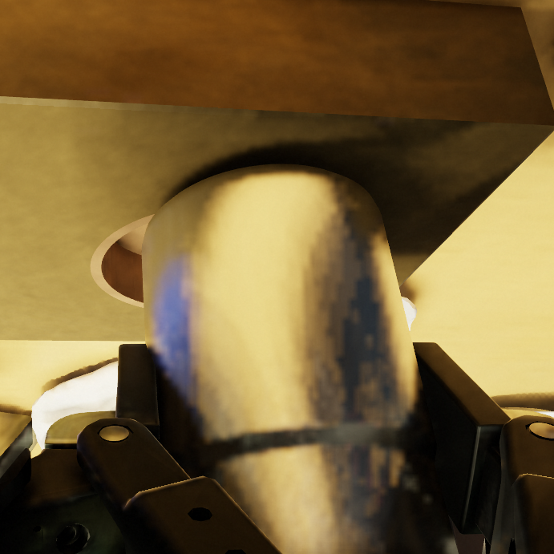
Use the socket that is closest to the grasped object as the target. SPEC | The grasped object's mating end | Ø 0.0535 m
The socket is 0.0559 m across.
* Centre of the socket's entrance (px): [209, 265]
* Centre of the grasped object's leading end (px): [257, 222]
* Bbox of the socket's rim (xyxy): [102, 209, 317, 308]
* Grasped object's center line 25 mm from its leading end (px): [271, 323]
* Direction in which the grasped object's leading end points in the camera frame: [-0.06, -0.90, 0.44]
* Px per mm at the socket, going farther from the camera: 1.7
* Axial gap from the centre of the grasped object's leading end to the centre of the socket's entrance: 3.2 mm
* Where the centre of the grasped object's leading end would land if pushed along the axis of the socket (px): [256, 209]
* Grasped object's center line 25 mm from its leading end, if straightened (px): [269, 324]
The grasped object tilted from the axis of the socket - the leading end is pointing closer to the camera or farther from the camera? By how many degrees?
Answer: 1 degree farther
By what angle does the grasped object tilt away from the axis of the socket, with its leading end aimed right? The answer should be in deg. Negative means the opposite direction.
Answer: -1
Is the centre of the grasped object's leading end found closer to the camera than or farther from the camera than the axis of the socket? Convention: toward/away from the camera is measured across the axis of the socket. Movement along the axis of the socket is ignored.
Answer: Closer
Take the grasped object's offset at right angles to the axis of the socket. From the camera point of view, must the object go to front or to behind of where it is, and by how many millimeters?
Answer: To behind, 25.7 mm
